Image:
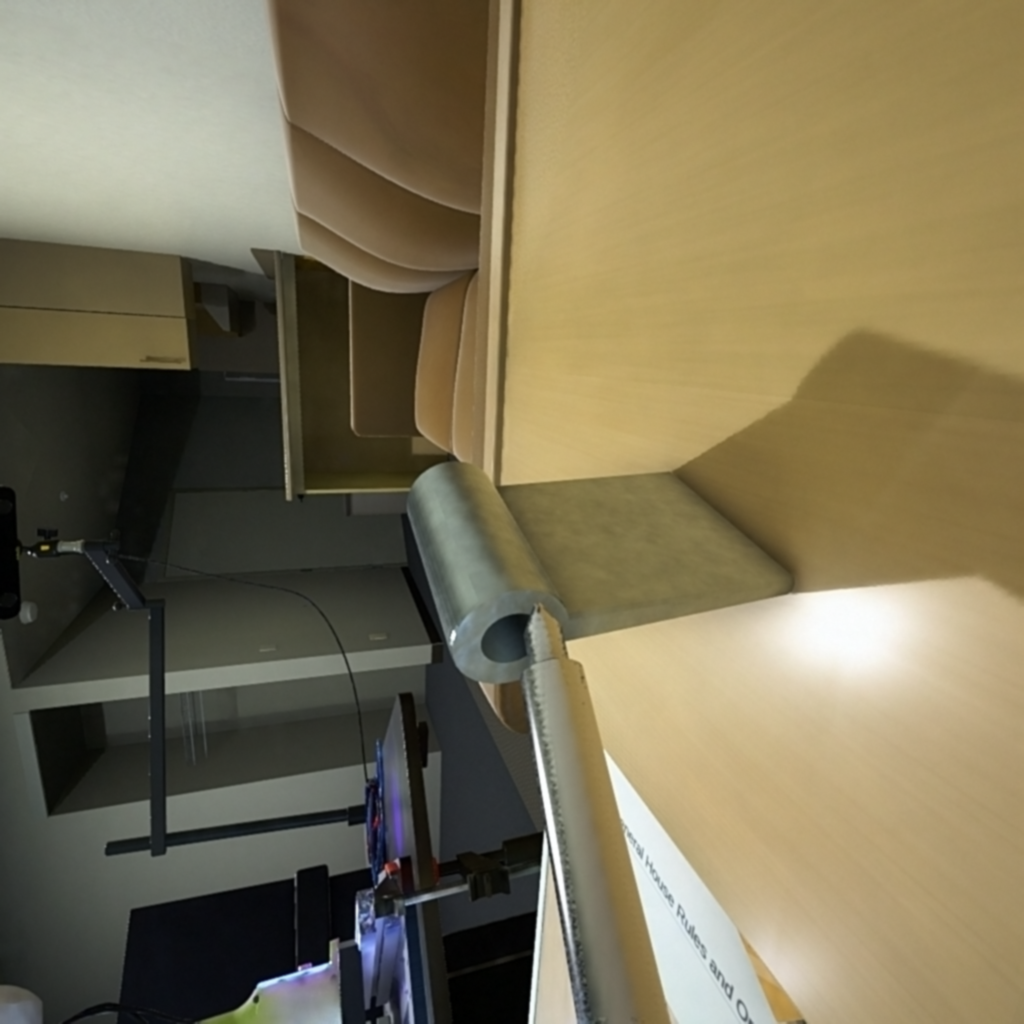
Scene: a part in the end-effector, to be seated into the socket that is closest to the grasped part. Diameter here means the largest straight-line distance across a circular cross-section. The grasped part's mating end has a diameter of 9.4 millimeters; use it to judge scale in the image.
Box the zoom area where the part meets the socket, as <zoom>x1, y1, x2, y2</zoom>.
<zoom>360, 430, 740, 810</zoom>
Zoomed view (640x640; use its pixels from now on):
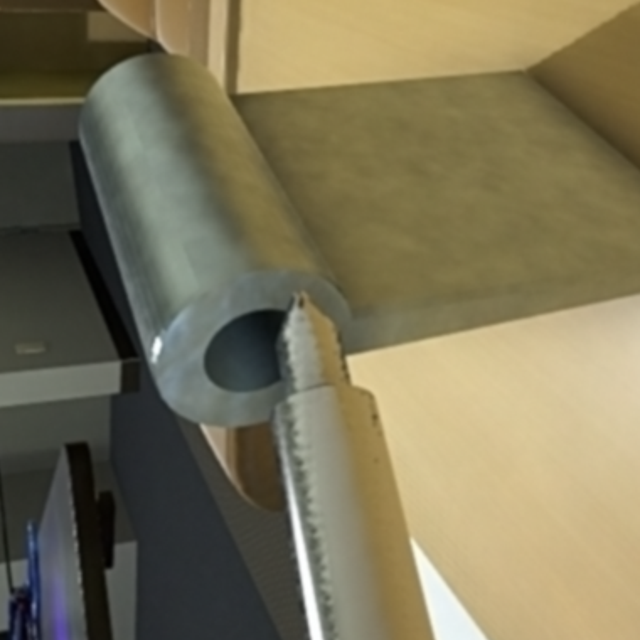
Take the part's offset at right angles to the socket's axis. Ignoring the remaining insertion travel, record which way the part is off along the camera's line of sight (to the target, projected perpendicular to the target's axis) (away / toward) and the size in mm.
Toward, 7 mm
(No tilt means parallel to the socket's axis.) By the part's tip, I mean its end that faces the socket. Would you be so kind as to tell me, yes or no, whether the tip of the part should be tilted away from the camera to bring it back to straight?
Yes
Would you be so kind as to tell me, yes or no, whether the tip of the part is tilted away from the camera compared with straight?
No
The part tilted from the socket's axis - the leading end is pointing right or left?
Right
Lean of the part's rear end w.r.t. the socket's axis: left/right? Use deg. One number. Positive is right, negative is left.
-13
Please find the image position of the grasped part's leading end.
(298, 294)
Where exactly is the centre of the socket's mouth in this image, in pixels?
(256, 351)
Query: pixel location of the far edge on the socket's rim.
(273, 384)
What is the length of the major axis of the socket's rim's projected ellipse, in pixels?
109
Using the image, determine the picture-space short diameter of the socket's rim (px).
76
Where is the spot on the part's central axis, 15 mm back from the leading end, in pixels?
(329, 444)
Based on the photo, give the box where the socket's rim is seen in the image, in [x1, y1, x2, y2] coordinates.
[203, 309, 307, 392]
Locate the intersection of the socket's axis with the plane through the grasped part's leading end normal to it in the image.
(264, 371)
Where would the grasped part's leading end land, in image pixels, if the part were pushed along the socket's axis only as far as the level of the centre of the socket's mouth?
(288, 275)
